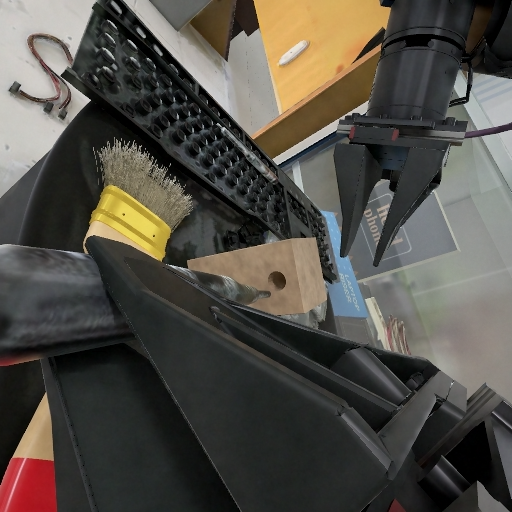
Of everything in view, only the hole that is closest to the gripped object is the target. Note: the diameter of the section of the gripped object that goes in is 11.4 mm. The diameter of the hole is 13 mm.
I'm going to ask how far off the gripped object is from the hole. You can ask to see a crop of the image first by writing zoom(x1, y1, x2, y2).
zoom(200, 240, 300, 340)
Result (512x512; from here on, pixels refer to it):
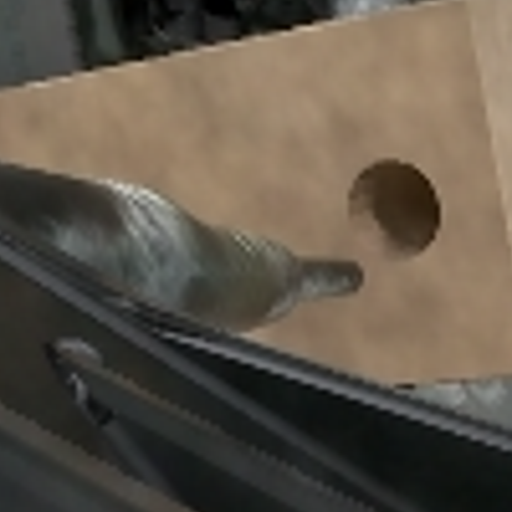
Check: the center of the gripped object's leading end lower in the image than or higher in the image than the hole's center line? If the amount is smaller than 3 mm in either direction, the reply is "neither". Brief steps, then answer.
Leading end at (346, 277), hole at (393, 210)
Gap along the axis ≈ 14.6 mm
Pushed straight in, it lands at (399, 257)
Its miss has a component of 46.3 px toward the bottom of the picture
Scale that way ≈ 8.03 px/mm
Offset = 46.3 / 8.03 = 5.8 mm
So: lower
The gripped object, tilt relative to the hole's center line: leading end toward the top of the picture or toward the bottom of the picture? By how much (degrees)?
down, 7°
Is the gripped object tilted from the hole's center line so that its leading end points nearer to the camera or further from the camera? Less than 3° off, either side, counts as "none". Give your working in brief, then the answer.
Leading end at (346, 277)
30 mm back along its center line: (233, 282)
If it were straight, that would be at (213, 327)
The difference has a component of 31.3 px nearer to the camera
At about 8.28 px/mm, that's 31.3 / 8.28 = 3.8 mm
Its tail end leans asin(3.8 / 30) = 7° that way, so its leading end points further from the camera
So: further
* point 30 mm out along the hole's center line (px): (275, 247)
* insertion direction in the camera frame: [0.48, -0.07, 0.87]
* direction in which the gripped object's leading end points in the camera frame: [0.41, 0.09, 0.91]
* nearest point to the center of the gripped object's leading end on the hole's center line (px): (340, 227)
